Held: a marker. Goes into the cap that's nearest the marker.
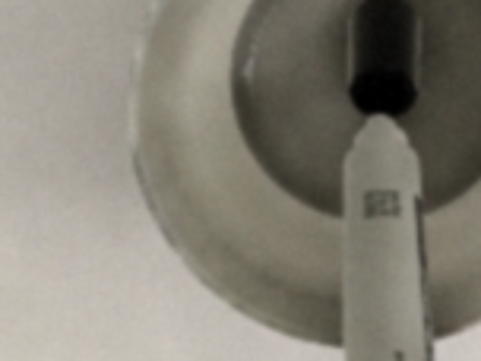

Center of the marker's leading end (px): (381, 109)
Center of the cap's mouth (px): (382, 93)
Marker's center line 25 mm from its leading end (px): (384, 181)
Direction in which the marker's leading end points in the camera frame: [-0.05, -0.64, 0.77]
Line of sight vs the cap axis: 37°
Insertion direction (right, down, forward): [0.01, -0.62, 0.78]
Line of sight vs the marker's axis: 39°
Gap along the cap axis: 6 mm
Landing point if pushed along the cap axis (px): (382, 92)
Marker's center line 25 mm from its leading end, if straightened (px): (378, 179)

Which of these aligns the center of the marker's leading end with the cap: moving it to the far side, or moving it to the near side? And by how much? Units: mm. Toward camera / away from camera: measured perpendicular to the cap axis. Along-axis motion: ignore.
0 mm

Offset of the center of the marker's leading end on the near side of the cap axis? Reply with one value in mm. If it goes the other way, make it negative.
0

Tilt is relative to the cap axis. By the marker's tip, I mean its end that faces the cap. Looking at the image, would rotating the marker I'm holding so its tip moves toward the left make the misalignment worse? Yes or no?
Yes

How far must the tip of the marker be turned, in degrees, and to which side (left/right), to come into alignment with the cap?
3 degrees, right
